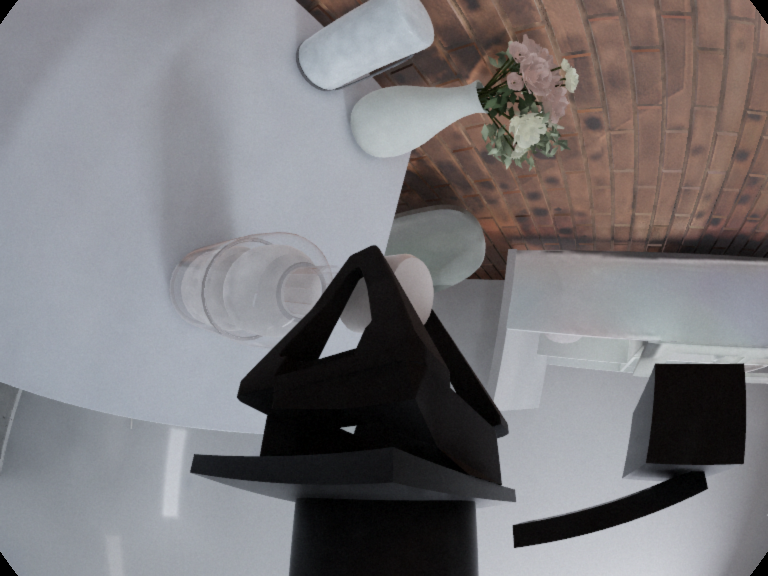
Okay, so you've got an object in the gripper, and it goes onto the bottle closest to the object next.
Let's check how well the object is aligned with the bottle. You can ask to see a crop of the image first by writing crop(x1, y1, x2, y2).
crop(260, 190, 480, 410)
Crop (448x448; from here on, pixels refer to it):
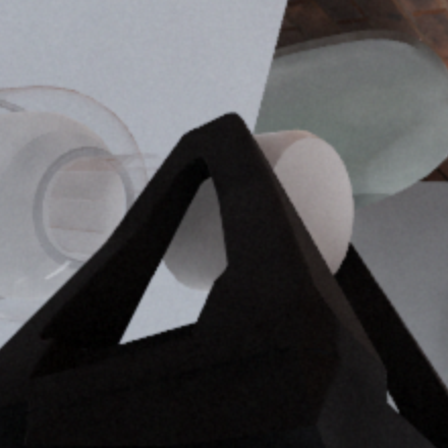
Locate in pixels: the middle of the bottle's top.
(147, 211)
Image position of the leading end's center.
(212, 216)
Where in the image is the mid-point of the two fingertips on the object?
(263, 179)
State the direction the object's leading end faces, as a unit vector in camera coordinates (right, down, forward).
[-0.77, 0.03, 0.64]
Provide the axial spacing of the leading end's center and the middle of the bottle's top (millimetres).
27
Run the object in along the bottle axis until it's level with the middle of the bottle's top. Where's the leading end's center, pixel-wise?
(136, 211)
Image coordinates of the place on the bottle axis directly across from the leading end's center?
(222, 217)
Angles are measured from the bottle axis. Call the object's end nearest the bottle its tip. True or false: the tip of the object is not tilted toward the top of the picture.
True
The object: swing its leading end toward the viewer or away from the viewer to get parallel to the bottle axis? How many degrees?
1° toward
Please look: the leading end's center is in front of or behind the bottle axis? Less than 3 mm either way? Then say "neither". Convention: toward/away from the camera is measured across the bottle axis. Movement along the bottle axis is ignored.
in front
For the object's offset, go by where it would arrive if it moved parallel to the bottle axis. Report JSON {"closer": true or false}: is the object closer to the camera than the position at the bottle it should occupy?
{"closer": true}
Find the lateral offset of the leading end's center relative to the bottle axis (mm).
4
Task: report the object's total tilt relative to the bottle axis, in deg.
4
